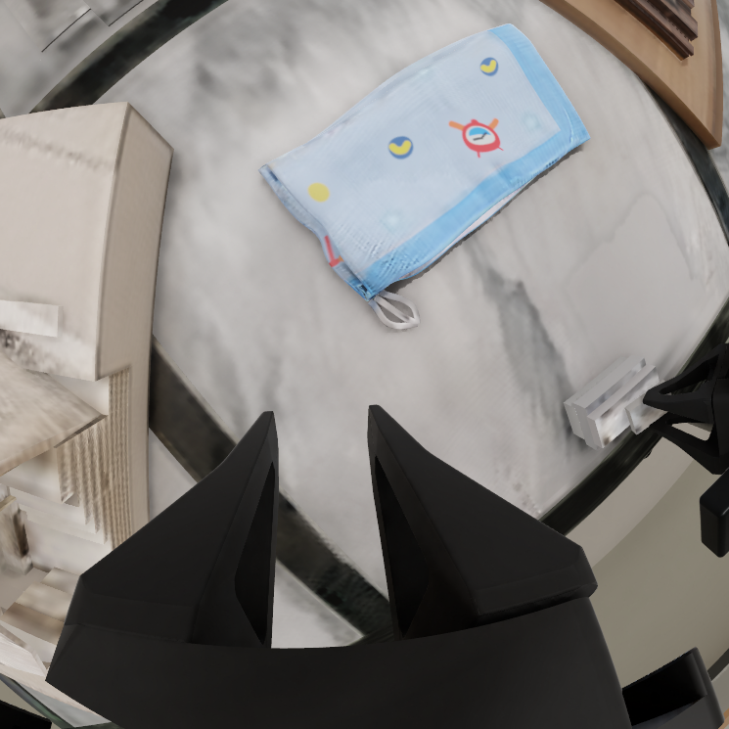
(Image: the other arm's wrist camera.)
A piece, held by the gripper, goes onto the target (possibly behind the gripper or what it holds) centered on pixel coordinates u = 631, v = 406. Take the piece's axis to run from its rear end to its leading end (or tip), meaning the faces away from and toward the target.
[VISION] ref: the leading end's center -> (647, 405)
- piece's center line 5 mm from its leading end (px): (650, 407)
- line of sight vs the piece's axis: 40°
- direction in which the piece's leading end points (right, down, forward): [0.26, -0.22, 0.94]
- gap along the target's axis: 7 mm
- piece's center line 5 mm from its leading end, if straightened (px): (651, 406)
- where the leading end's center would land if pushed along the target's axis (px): (642, 403)

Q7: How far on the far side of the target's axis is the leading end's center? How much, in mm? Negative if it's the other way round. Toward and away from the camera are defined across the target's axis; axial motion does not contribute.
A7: 13

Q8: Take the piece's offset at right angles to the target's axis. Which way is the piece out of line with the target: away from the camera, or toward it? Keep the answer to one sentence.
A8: It is out of line away from the camera.

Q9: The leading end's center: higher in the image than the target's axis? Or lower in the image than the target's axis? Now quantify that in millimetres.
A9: higher, 6 mm

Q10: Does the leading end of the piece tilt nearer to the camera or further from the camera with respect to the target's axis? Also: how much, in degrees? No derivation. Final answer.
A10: further, 10°

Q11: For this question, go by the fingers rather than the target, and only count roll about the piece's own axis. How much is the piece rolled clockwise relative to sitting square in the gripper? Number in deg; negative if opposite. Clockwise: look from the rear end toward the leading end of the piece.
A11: -1
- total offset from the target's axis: 14 mm
